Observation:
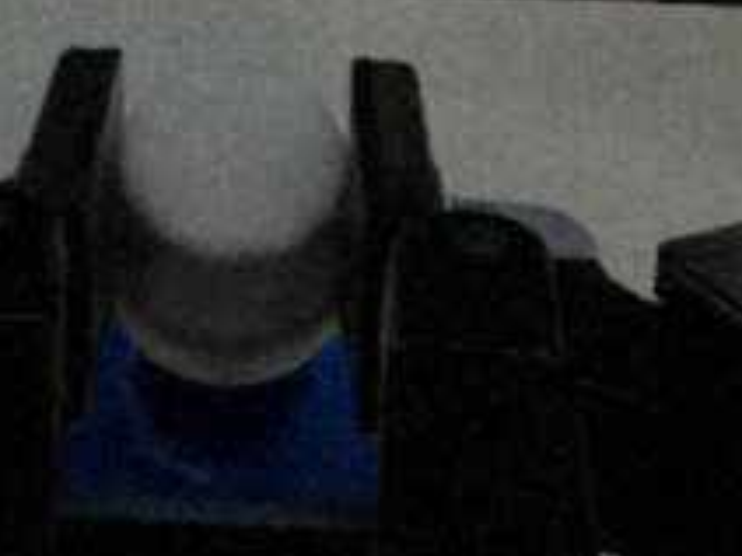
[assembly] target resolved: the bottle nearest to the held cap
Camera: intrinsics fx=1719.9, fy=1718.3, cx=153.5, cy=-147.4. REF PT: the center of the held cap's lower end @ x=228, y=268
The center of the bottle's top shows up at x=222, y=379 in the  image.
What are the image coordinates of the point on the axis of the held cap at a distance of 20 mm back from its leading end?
x=232, y=170
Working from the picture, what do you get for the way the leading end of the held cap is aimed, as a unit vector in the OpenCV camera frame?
[0.01, 0.65, 0.76]
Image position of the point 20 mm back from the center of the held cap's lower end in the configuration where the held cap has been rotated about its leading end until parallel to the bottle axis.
x=258, y=241
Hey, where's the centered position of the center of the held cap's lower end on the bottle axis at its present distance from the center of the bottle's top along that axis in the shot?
x=239, y=371
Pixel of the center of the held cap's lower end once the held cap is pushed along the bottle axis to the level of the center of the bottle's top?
x=212, y=282
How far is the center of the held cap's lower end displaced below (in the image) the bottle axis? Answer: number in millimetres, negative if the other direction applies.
-10.2
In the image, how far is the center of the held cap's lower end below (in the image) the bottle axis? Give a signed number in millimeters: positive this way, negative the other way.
-10.2
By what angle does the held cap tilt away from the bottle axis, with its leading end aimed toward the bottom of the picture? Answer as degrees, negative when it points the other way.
20
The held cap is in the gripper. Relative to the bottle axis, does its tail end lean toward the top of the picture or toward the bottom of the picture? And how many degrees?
up, 20°
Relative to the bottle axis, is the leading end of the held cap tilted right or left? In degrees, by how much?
right, 6°
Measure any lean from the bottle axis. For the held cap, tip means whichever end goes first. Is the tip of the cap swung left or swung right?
It's swung right.
